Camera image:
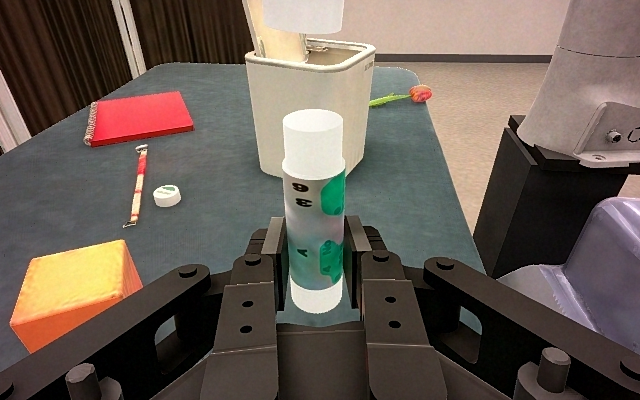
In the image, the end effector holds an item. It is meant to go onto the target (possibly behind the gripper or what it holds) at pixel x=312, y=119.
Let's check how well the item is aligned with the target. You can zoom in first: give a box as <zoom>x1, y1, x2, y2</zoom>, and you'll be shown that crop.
<zoom>210, 0, 410, 200</zoom>
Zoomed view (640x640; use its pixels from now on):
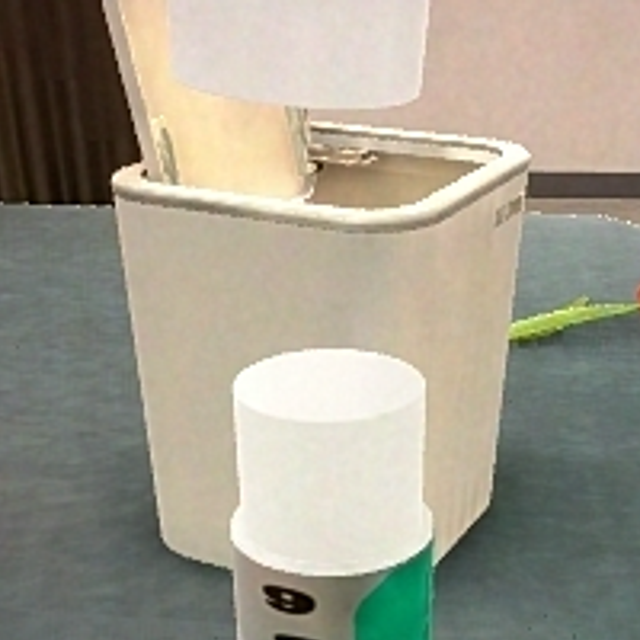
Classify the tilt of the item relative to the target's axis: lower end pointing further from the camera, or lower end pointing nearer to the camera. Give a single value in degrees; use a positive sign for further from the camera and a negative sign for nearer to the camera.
0
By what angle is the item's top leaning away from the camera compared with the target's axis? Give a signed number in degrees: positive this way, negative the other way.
0
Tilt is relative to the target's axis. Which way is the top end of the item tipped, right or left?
It's tipped right.
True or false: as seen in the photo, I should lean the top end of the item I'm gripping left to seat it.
True
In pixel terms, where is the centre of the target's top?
(329, 381)
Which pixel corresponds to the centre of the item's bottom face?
(295, 82)
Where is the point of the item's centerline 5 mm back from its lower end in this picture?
(298, 23)
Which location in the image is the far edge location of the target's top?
(327, 346)
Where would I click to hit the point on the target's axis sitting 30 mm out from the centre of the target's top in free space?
(324, 68)
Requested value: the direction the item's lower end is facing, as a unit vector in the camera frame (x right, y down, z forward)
[-0.08, 0.82, 0.56]
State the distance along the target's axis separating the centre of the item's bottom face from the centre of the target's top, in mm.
28.3
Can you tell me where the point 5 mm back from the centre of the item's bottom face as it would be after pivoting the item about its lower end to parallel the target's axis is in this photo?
(293, 23)
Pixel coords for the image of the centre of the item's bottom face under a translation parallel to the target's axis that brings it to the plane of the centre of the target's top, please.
(303, 370)
